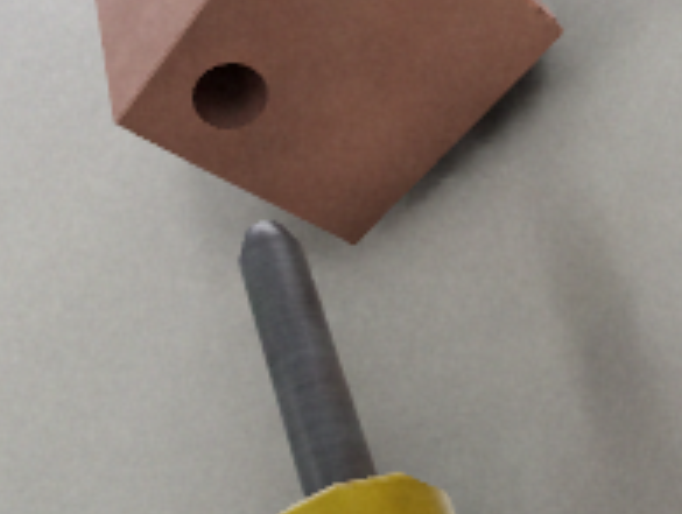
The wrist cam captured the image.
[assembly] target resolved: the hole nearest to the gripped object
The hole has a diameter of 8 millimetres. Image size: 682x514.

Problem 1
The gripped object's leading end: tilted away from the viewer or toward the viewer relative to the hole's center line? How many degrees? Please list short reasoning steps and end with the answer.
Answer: Leading end at (263, 232)
20 mm back along its center line: (321, 422)
If it were straight, that would be at (312, 403)
The difference has a component of 22.9 px away from the viewer
At about 7.35 px/mm, that's 22.9 / 7.35 = 3.1 mm
Its tail end leans asin(3.1 / 20) = 9° that way, so its leading end points toward the viewer
Final answer: Toward, 9 degrees
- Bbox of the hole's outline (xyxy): [192, 62, 268, 129]
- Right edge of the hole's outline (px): (267, 87)
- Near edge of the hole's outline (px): (221, 64)
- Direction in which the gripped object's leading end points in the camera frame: [-0.30, -0.83, 0.47]
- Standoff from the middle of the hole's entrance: 21.2 mm
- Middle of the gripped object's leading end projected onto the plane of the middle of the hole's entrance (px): (225, 99)
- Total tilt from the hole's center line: 9 degrees
